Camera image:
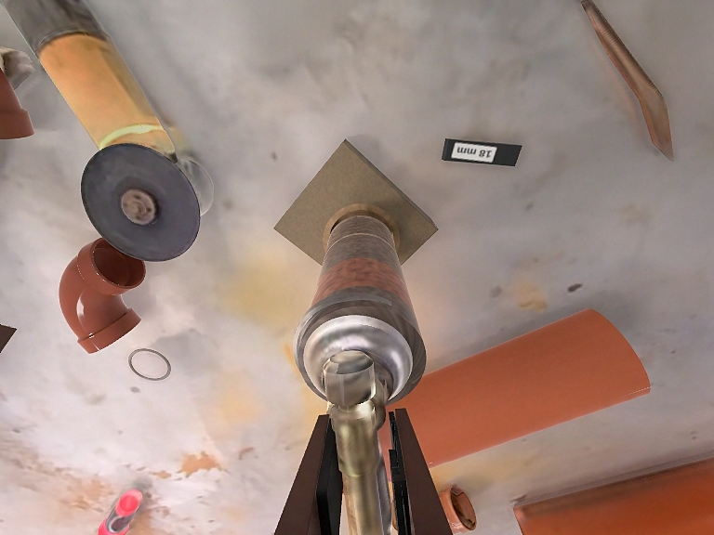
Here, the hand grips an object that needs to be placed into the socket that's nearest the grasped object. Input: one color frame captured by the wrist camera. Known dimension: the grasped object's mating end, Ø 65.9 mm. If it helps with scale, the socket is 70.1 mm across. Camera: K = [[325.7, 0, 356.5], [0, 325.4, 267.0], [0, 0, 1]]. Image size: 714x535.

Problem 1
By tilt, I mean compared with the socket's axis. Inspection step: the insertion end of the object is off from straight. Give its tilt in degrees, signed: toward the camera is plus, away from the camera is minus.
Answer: -2.0°
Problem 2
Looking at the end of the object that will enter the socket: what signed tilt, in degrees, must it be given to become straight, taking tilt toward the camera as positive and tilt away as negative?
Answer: 2.0°
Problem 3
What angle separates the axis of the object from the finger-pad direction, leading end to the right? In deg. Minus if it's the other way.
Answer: 0.6
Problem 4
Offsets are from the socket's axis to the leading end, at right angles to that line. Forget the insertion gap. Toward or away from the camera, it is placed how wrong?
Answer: Too much toward the camera
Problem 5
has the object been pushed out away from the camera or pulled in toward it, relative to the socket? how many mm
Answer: pulled in toward the camera, 6.1 mm
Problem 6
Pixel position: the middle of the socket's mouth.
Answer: [361, 241]
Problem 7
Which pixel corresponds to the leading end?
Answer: [360, 248]
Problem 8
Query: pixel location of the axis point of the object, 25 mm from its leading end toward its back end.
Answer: [361, 257]
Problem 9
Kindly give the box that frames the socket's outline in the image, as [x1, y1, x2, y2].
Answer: [329, 209, 393, 270]
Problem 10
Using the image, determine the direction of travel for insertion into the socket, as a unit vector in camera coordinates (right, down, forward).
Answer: [0.01, -0.42, 0.91]
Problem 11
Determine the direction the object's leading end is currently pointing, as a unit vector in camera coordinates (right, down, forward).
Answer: [0.01, -0.39, 0.92]
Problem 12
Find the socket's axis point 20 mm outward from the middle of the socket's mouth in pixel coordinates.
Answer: [361, 248]
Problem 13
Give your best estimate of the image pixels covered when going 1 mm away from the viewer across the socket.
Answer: 0.9
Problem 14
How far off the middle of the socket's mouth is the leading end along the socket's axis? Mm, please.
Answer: Can't tell exactly from this far: probably 10 to 46 mm. A closer look would settle it.
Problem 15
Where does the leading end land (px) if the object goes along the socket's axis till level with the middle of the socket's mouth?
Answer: [360, 236]
